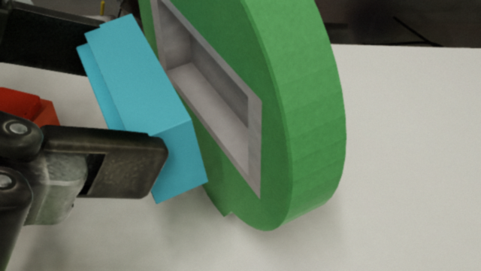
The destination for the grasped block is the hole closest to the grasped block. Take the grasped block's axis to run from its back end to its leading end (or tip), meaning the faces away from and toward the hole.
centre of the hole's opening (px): [200, 81]
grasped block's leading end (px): [168, 93]
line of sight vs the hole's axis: 72°
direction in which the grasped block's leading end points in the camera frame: [0.90, -0.38, 0.20]
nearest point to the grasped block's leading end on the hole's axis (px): [168, 93]
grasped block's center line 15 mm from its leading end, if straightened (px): [129, 108]

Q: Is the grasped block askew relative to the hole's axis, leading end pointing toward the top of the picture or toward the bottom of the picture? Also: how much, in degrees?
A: 1° up

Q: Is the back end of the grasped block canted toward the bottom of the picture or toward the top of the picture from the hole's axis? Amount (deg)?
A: 1° down

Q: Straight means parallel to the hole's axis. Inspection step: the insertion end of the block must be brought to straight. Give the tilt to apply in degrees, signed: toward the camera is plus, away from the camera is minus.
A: -9°

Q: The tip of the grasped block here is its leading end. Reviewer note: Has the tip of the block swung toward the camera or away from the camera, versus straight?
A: The tip has swung 9° toward the camera.

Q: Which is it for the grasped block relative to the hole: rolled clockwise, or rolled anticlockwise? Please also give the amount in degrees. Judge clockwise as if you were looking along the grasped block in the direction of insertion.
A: 0°
